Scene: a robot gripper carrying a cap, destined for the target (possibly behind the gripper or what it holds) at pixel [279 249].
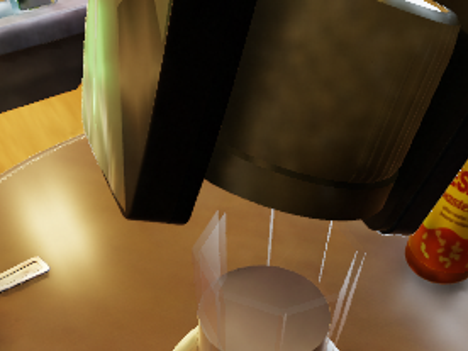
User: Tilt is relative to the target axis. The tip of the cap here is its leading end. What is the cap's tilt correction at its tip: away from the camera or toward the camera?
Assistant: The tip needs 12° away from the camera.
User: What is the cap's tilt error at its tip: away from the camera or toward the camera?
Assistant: The tip is off by 12° toward the camera.
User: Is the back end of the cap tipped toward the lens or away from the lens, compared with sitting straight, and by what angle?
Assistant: Away from the lens, 12°
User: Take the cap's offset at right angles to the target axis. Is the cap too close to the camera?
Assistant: No.
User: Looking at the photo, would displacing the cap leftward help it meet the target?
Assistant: No
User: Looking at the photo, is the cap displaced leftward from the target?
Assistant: Yes
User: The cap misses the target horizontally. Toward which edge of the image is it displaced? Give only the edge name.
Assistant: left
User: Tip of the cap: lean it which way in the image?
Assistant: Right
